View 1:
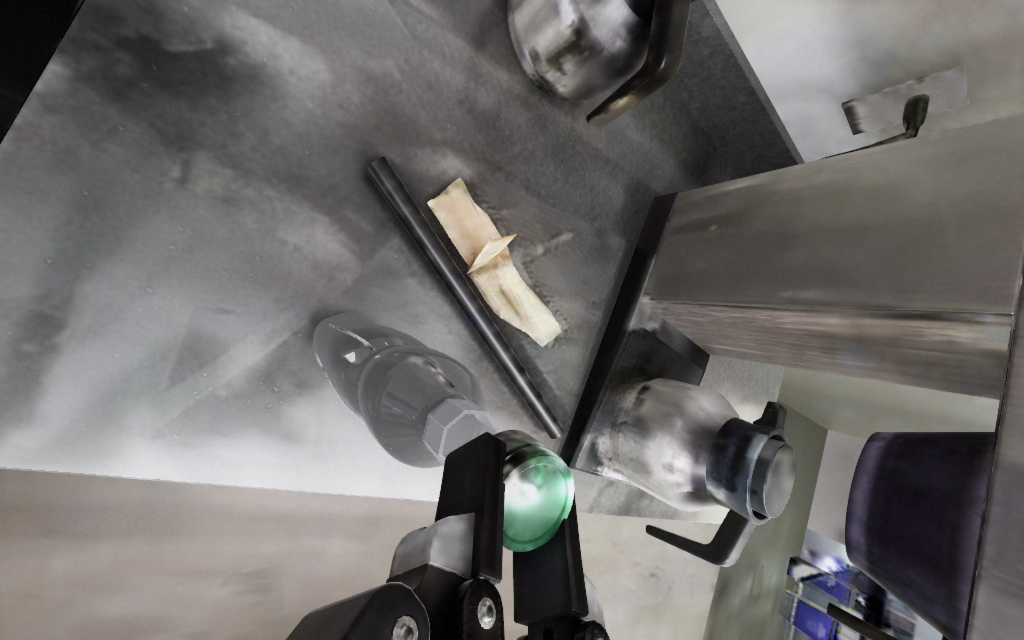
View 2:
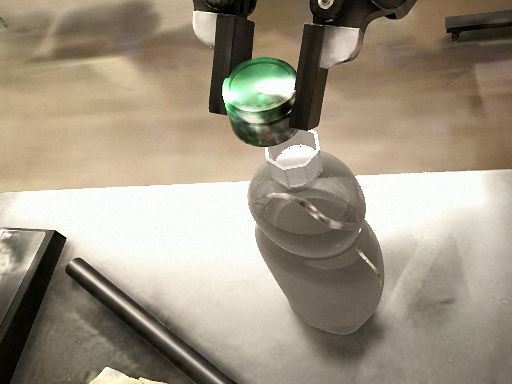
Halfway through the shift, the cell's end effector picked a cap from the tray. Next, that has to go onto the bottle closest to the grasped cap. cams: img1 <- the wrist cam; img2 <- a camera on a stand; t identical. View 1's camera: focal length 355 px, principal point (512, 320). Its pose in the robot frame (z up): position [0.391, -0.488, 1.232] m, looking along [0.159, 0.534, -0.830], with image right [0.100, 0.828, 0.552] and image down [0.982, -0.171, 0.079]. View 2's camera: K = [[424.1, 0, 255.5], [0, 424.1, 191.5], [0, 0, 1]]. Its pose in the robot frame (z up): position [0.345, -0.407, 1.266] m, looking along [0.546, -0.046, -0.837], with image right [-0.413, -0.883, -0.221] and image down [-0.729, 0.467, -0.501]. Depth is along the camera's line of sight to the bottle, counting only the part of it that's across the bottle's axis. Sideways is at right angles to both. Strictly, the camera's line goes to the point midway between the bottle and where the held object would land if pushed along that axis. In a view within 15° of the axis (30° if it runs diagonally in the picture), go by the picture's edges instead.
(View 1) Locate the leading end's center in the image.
(504, 472)
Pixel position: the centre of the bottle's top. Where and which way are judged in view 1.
(470, 442)
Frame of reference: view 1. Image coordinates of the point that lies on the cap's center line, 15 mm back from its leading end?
(526, 495)
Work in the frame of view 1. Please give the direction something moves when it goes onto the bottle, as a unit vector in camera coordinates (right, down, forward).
[-0.55, -0.08, 0.83]
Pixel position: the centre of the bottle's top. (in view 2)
(291, 145)
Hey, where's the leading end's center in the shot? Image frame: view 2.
(266, 118)
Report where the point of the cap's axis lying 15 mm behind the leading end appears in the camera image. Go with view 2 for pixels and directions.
(262, 92)
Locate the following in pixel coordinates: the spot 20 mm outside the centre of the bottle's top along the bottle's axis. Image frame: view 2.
(283, 115)
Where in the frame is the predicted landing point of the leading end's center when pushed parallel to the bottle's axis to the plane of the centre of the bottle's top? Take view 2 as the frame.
(273, 139)
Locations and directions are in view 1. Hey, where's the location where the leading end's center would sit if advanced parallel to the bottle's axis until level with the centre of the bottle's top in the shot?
(484, 456)
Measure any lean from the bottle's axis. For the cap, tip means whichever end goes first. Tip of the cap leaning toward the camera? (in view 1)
No
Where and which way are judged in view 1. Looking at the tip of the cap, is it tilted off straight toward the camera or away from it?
Away
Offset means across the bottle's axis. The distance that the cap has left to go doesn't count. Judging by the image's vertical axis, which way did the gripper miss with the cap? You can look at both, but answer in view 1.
Down
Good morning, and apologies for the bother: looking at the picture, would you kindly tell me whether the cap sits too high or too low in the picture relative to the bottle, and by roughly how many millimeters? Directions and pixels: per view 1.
Too low, by 0.7 mm
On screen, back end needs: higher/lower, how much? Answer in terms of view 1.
Higher, 4°
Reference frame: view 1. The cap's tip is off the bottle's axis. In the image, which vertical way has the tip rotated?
Up
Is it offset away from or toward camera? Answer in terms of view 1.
Away
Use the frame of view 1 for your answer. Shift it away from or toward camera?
Toward
